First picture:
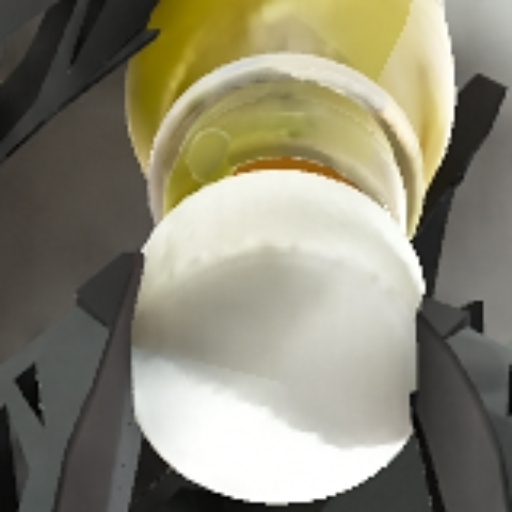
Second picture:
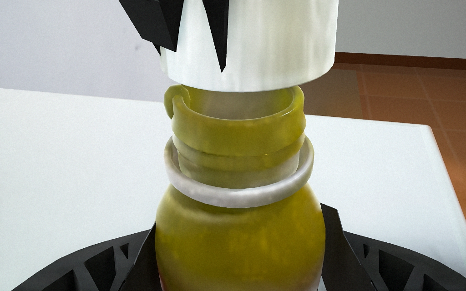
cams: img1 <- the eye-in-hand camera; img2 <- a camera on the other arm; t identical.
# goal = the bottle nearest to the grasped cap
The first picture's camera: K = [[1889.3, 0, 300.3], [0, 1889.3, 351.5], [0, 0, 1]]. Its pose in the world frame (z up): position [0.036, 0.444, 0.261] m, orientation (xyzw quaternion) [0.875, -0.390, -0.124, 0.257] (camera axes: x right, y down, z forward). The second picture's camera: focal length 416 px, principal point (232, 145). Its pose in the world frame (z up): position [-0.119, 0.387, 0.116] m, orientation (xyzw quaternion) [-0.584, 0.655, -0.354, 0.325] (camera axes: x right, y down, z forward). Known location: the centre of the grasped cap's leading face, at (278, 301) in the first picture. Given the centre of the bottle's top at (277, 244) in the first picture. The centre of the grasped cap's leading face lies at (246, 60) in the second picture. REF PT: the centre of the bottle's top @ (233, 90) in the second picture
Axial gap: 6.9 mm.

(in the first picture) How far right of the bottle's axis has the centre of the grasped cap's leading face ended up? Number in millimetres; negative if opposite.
0.5
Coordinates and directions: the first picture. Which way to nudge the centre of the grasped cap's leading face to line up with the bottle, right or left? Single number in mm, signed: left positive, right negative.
0.5
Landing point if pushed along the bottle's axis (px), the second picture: (246, 93)
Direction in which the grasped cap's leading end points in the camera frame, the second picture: [0.04, 0.87, 0.50]
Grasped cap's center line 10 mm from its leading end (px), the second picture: (245, 3)
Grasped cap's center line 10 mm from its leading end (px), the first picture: (278, 348)
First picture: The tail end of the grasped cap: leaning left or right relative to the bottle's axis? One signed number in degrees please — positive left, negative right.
-1
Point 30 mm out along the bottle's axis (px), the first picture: (268, 400)
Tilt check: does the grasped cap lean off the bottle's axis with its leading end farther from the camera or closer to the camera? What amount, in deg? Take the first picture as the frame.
3° farther
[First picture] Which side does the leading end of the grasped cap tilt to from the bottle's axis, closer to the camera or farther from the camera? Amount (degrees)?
3° farther
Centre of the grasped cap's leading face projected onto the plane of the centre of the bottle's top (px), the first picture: (280, 268)
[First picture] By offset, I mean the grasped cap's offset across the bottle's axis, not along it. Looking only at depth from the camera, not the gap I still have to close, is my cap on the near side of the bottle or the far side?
It's on the far side.
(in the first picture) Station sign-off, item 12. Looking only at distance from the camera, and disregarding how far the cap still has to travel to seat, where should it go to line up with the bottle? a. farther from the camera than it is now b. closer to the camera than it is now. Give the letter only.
b
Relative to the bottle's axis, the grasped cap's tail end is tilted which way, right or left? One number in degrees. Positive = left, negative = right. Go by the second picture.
1
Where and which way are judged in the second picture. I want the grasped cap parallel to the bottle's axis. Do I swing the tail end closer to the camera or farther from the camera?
Closer
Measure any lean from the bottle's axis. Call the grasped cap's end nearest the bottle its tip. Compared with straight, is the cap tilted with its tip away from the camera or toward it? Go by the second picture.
It's tilted with its tip toward the camera.
